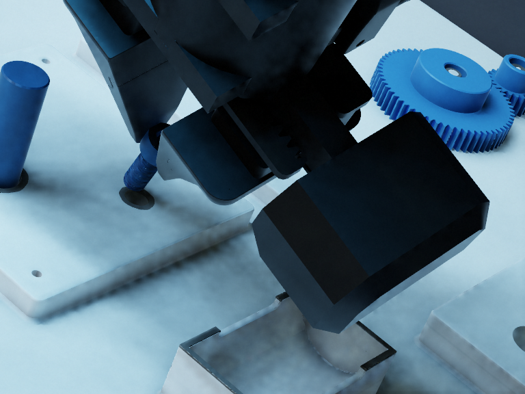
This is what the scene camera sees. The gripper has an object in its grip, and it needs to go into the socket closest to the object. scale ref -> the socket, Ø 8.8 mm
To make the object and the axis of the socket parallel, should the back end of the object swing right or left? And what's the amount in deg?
Left, 11 degrees
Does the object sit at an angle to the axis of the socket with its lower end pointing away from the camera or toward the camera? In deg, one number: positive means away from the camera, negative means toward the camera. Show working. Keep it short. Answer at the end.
Lower end at (134, 181)
10 mm back along its center line: (145, 166)
If it were straight, that would be at (142, 158)
The difference has a component of 5.1 px toward the camera
At about 1.59 px/mm, that's 5.1 / 1.59 = 3.2 mm
Its back end leans asin(3.2 / 10) = 19° that way, so its lower end points away from the camera
=> 19
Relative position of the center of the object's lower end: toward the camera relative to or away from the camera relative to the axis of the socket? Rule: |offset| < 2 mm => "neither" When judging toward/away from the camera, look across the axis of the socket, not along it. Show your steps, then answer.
Lower end at (134, 181), socket at (137, 197)
Gap along the axis ≈ 3.3 mm
Pushed straight in, it lands at (131, 188)
Its miss has a component of 6.6 px away from the camera
Scale that way ≈ 1.61 px/mm
Offset = 6.6 / 1.61 = 4.1 mm
=> Away
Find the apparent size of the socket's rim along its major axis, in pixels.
26 px
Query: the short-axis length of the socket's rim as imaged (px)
14 px
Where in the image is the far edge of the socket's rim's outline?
(139, 190)
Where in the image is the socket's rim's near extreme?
(134, 204)
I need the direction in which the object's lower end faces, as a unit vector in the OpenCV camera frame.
[-0.43, 0.49, 0.75]
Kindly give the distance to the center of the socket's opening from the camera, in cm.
58.5 cm
